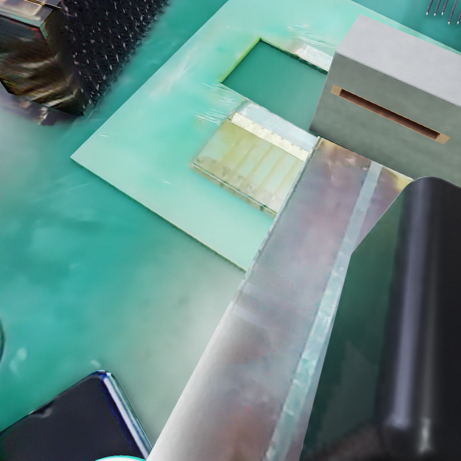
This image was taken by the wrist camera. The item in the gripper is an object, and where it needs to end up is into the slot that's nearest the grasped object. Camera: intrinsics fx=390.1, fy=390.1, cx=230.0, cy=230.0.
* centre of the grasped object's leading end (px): (367, 159)
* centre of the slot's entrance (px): (387, 113)
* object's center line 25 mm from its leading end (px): (357, 185)
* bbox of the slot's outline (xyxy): [338, 88, 440, 139]
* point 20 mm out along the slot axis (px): (377, 133)
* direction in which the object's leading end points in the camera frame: [0.43, -0.71, 0.55]
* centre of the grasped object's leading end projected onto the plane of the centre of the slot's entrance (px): (394, 108)
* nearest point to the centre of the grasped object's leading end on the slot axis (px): (360, 163)
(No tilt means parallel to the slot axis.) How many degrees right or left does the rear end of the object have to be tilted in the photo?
4° left.
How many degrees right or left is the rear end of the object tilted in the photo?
4° right.
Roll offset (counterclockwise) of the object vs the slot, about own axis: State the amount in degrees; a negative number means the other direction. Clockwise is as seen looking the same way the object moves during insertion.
-3
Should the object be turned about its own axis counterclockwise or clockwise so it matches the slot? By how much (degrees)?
3° counterclockwise
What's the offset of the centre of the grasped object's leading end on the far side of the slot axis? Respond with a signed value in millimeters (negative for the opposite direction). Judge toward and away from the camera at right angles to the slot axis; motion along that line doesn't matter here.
-6
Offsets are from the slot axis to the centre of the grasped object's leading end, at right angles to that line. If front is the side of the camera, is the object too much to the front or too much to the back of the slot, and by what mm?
Too much to the front, 6 mm.
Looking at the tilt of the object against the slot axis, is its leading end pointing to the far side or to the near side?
far side
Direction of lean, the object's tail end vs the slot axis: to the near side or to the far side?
near side
